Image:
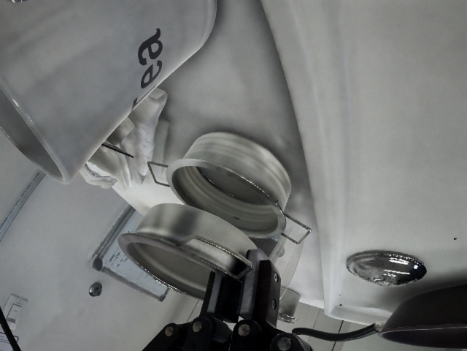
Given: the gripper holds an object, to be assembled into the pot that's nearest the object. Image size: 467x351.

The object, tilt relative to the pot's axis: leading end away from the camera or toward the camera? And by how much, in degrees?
Away, 10 deg
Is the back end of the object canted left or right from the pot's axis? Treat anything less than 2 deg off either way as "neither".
Right
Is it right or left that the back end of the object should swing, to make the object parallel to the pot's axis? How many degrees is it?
Left, 3 deg
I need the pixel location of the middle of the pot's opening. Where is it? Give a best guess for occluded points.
(222, 205)
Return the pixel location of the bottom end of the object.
(202, 241)
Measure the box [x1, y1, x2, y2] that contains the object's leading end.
[148, 201, 261, 270]
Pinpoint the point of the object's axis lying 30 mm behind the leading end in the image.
(184, 279)
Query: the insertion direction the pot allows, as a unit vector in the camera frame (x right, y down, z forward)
[0.41, -0.76, 0.51]
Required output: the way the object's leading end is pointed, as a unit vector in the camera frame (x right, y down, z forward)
[0.32, -0.69, 0.65]
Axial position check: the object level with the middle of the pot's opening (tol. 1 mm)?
No
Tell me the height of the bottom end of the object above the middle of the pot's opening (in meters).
0.0313 m
